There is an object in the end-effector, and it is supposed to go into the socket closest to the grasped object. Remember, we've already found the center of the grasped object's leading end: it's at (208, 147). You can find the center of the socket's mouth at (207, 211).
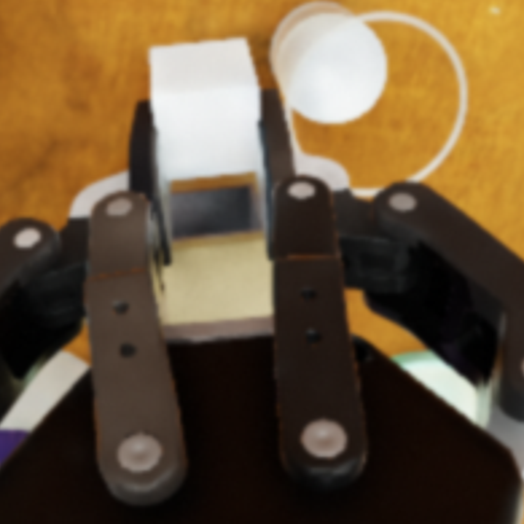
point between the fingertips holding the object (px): (208, 130)
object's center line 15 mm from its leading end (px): (203, 98)
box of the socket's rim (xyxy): [159, 185, 262, 239]
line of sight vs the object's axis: 53.9°
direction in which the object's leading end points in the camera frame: [0.04, 0.77, 0.64]
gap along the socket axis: 20.2 mm
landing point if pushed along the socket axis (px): (214, 217)

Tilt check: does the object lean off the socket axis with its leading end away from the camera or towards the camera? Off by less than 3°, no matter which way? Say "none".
away
